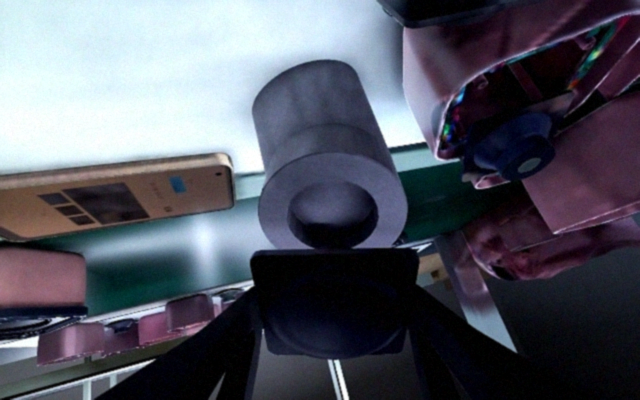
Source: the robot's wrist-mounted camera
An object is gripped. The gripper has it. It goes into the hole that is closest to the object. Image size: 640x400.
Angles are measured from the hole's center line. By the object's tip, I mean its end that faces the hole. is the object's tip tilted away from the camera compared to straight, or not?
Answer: yes
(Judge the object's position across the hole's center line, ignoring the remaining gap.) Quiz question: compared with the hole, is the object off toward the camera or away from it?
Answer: Away from it
